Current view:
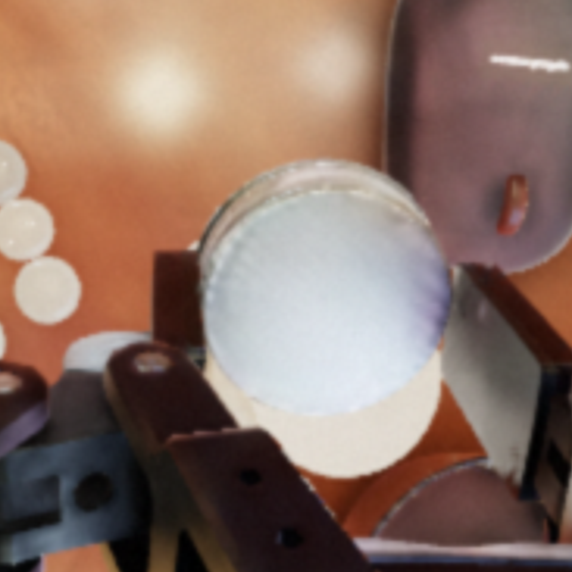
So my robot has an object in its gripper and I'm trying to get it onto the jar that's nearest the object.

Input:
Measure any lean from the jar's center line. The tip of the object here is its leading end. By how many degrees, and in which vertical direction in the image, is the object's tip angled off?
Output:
19° up

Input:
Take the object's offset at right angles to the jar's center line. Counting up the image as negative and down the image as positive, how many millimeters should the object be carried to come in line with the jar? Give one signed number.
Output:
+20.5 mm

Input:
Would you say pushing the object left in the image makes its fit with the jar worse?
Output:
Yes
